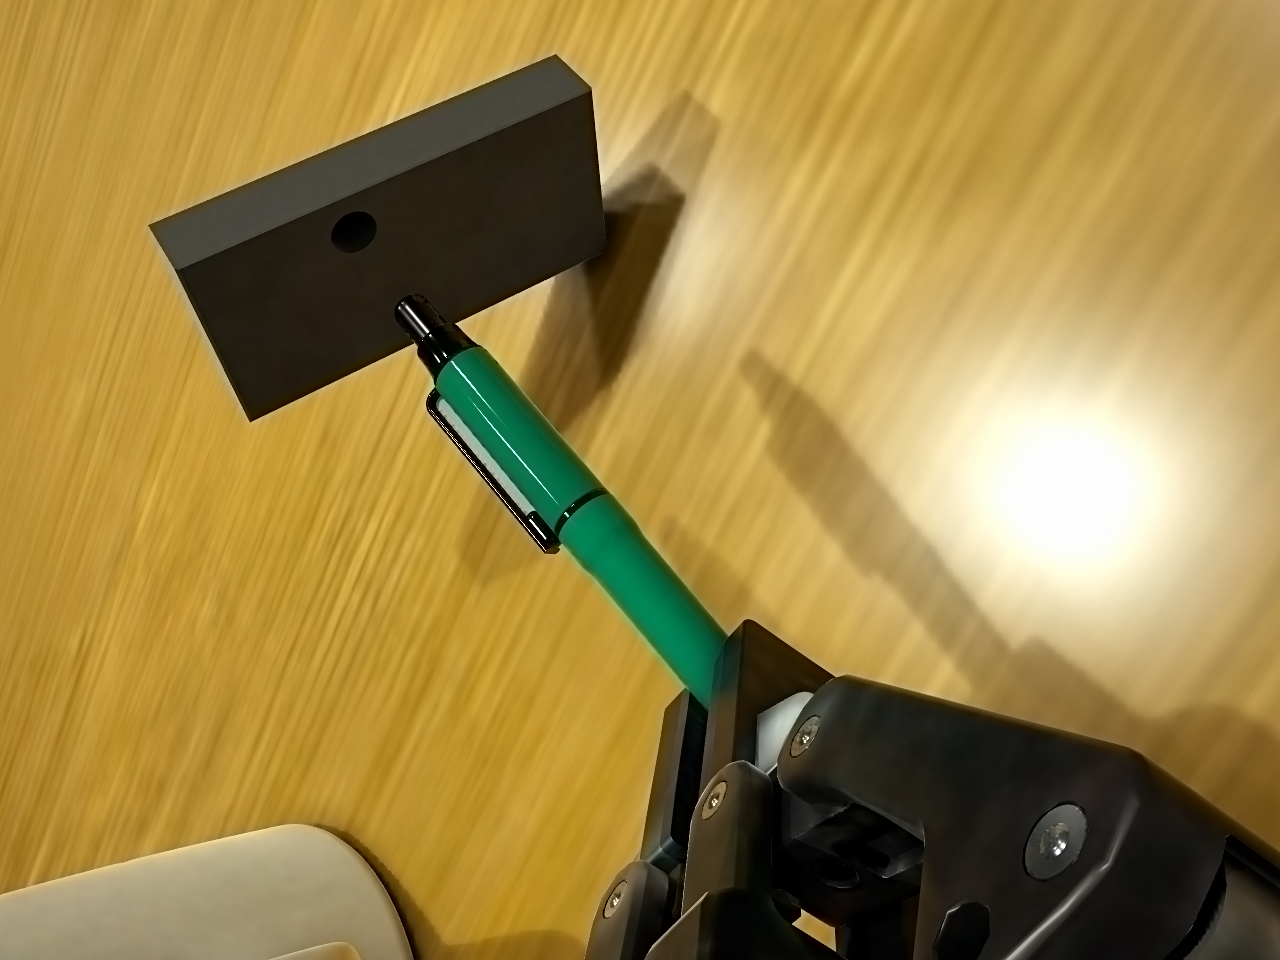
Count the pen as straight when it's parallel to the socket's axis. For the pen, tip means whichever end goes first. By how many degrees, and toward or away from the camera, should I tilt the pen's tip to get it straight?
10 degrees, away from the camera.
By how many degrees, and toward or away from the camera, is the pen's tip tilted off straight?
10 degrees, toward the camera.
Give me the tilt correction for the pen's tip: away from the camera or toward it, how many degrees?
Away from the camera, 10°
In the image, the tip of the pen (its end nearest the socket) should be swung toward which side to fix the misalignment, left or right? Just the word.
right
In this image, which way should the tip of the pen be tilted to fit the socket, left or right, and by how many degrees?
Right, 3 degrees
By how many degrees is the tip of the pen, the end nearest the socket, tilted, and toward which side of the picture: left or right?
3° to the left
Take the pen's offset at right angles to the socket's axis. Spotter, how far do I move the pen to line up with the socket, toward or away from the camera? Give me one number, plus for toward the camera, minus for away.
-6.1 mm
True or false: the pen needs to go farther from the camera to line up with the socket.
True
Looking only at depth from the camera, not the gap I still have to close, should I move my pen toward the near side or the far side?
Toward the far side.
